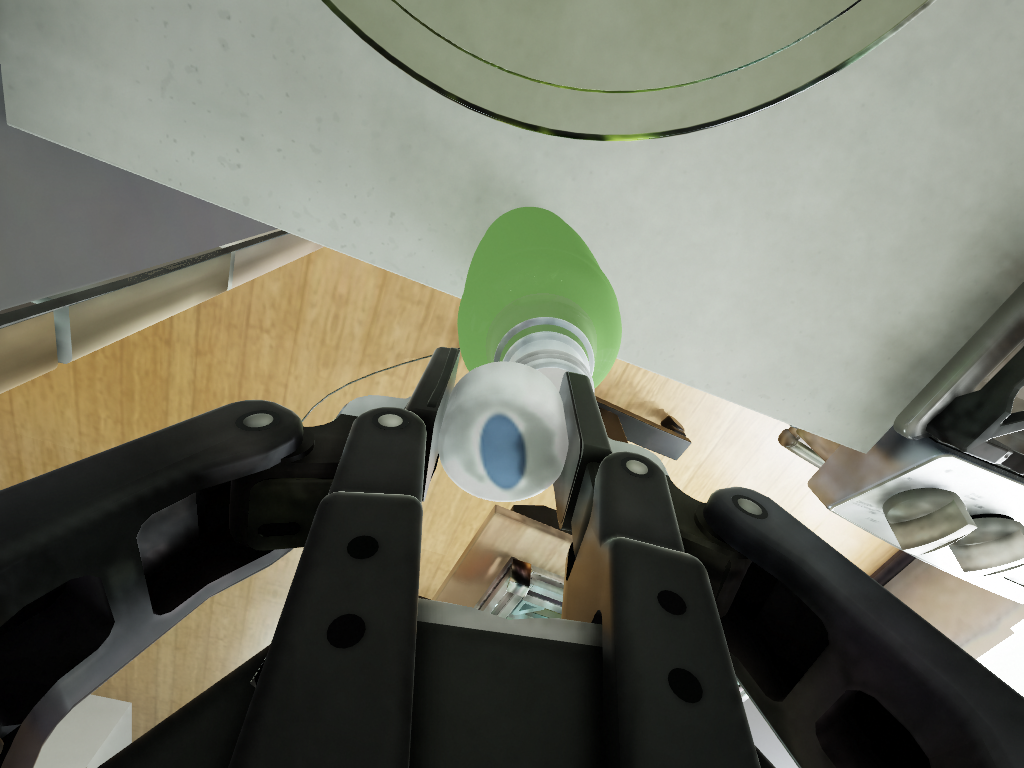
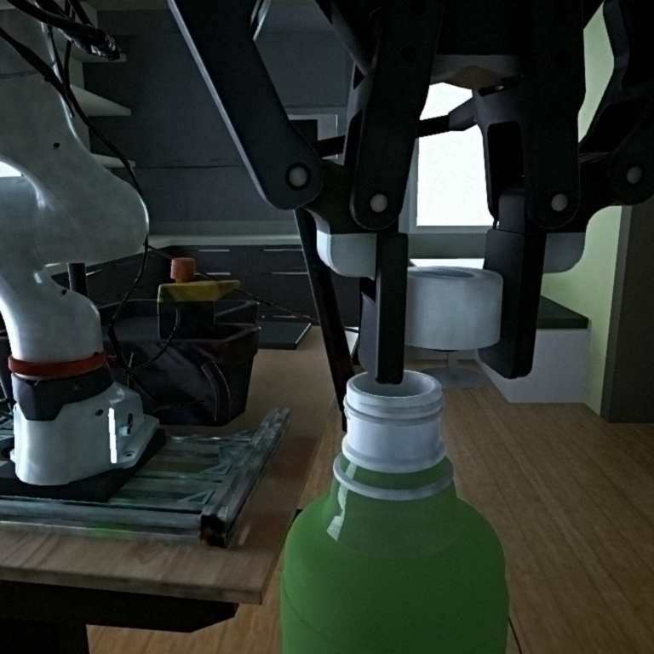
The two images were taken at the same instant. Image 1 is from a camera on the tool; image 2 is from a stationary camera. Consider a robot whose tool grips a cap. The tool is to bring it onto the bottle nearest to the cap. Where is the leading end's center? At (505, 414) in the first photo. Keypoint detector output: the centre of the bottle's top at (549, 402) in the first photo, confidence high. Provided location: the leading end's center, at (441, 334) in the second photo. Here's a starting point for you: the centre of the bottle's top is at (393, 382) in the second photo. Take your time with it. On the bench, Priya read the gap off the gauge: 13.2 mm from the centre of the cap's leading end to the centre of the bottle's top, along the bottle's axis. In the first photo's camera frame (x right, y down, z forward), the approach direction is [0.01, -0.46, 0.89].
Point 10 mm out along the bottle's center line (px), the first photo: (551, 421)
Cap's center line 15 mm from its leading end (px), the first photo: (503, 448)
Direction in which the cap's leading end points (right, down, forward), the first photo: [0.02, -0.44, 0.90]
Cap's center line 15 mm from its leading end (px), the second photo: (444, 279)
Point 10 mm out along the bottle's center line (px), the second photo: (394, 347)
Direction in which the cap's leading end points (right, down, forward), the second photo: [0.00, 0.97, 0.23]
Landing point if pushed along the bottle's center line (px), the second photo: (439, 381)
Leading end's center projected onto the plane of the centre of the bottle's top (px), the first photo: (506, 390)

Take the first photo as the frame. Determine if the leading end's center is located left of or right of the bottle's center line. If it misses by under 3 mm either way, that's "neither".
Left

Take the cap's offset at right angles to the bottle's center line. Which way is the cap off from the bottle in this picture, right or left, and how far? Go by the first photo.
Left, 12 mm

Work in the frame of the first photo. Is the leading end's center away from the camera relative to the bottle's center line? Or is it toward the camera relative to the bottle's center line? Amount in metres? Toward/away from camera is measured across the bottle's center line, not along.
Toward, 0.005 m

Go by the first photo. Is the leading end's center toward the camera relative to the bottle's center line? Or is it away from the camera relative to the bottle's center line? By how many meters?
Toward, 0.005 m

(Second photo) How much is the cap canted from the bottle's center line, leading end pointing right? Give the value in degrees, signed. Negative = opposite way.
-1

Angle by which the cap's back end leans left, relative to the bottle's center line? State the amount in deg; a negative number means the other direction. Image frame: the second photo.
-1
